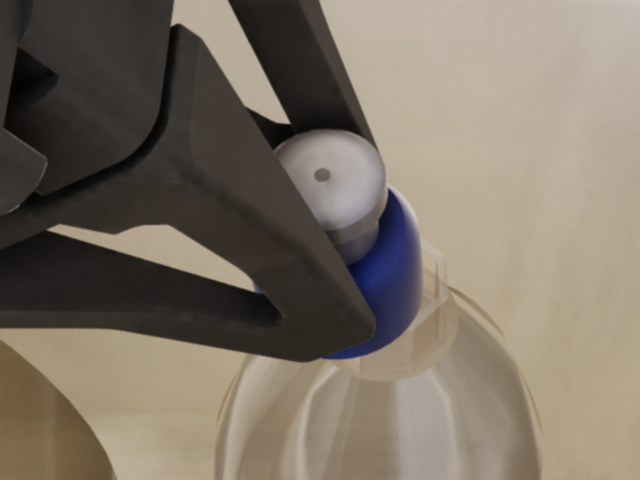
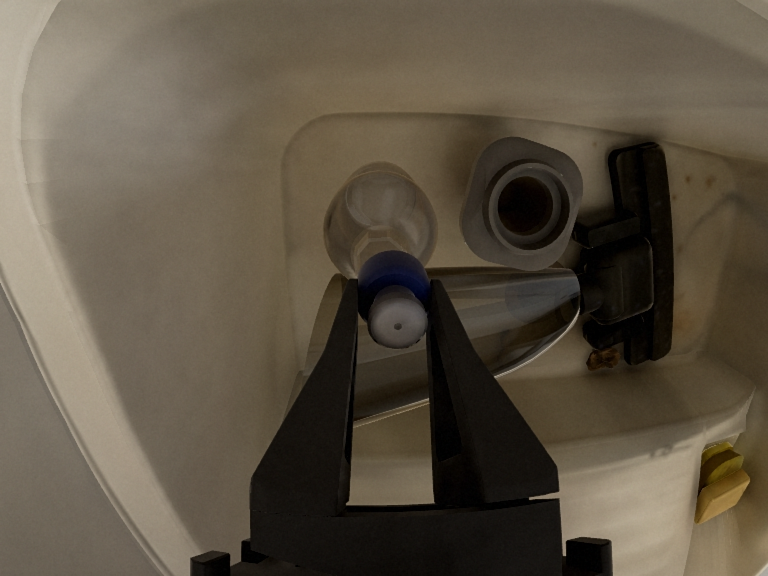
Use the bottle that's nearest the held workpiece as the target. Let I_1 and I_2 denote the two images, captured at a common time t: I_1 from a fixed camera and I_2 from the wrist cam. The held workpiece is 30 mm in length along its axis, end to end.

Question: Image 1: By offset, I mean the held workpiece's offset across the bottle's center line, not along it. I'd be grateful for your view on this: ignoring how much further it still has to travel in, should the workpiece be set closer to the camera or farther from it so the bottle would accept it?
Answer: farther

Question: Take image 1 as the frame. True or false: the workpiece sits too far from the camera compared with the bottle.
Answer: False

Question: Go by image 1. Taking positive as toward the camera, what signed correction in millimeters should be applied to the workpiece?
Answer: -4.1 mm

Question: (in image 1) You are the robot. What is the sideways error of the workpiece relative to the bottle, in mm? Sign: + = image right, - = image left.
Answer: -6.9 mm

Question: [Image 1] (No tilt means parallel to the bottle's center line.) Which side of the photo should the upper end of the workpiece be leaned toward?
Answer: The right.

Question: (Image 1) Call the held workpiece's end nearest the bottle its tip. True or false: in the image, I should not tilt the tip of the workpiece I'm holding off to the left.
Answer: False

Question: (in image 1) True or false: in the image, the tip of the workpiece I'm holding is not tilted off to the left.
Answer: True
